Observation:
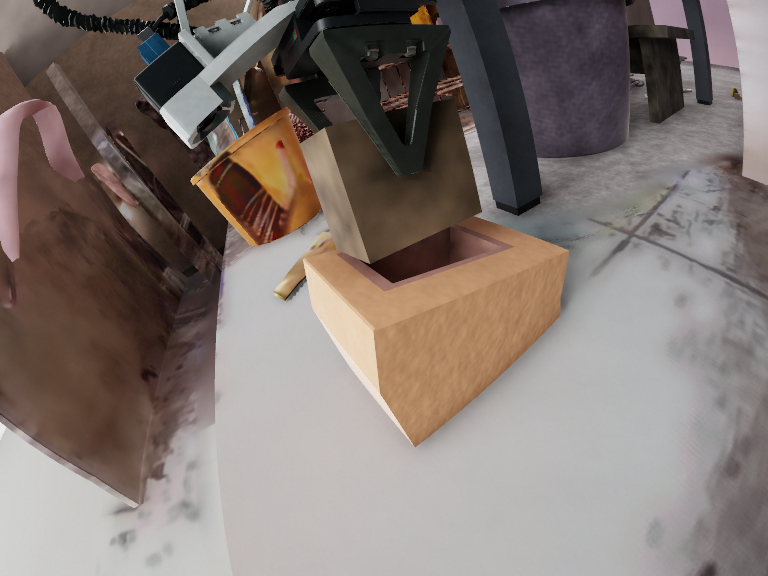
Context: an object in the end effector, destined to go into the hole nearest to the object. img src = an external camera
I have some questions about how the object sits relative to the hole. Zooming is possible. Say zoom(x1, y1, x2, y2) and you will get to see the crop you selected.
zoom(190, 50, 510, 370)
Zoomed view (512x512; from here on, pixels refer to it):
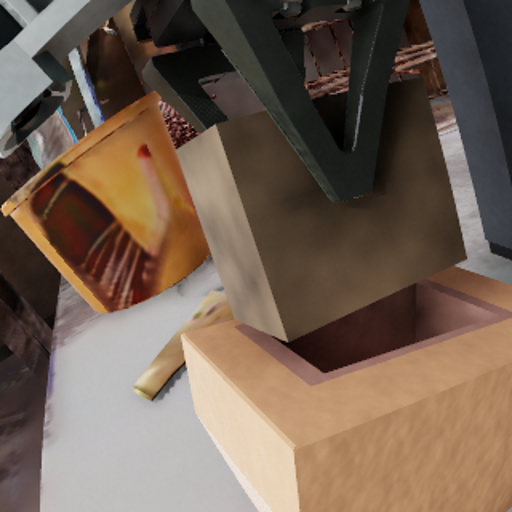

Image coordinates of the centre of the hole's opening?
[379, 319]

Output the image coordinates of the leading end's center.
[349, 288]

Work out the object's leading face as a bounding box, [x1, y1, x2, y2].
[234, 252, 467, 342]

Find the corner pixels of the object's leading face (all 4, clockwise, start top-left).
[234, 319], [391, 252], [467, 259], [288, 342]

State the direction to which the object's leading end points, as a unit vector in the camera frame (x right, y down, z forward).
[0.28, 0.87, 0.41]

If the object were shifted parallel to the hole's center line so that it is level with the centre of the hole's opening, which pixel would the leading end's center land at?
[350, 313]

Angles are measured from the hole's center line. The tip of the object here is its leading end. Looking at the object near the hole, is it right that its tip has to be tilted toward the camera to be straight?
No

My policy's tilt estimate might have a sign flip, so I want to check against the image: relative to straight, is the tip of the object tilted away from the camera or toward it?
The tip is tilted toward the camera.

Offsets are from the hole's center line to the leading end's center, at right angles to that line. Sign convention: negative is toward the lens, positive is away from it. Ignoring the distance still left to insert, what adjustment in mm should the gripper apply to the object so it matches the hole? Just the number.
-6.2

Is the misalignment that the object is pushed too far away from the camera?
Yes

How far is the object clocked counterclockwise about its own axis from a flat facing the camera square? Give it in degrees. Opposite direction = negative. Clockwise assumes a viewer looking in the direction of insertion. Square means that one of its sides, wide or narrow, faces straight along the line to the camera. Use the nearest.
29

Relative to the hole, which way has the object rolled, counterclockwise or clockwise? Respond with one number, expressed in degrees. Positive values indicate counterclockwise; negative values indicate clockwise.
-1

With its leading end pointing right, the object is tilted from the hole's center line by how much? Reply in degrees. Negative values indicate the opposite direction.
13

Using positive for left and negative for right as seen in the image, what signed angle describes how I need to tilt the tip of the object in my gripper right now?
13°

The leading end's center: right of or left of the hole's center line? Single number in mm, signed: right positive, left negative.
-11.2

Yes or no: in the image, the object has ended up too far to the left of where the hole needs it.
Yes
